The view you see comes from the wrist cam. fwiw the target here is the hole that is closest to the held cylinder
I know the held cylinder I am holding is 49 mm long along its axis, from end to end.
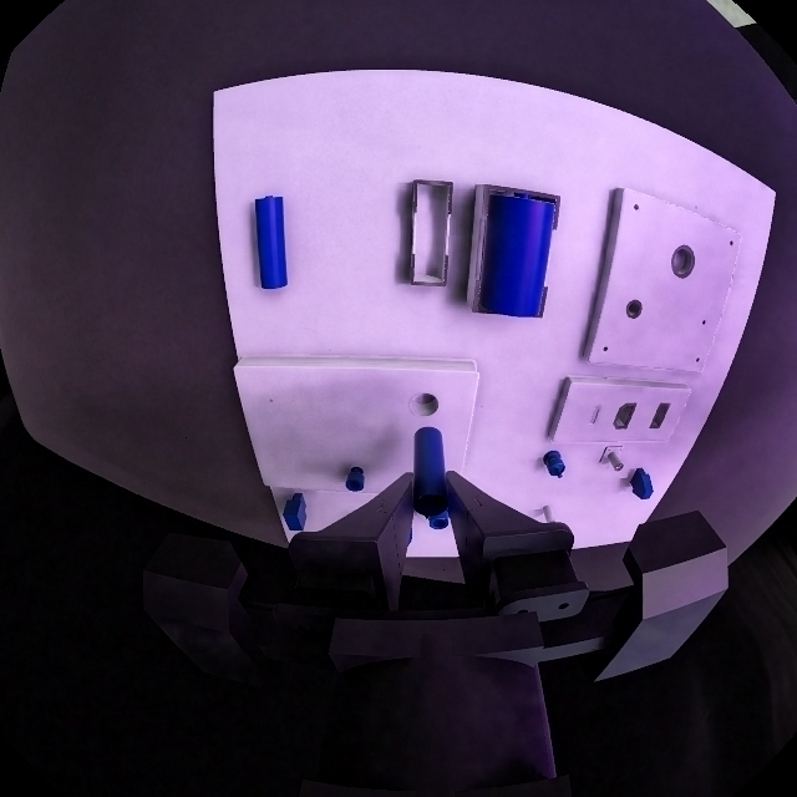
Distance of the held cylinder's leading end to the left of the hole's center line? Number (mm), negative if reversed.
-0.5
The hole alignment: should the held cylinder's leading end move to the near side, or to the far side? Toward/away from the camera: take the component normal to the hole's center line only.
Near side
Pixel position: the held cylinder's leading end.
(428,437)
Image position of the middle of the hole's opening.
(424,405)
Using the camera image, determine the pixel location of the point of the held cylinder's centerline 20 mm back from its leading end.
(429,462)
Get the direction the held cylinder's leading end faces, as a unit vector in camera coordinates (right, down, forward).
[0.03, -0.55, 0.83]
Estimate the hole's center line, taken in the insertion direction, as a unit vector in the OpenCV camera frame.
[0.02, -0.55, 0.84]
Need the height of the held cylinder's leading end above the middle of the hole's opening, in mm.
27.1 mm
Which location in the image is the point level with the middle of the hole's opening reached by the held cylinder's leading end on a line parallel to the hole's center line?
(425,409)
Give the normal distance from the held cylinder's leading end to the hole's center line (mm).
3.0 mm
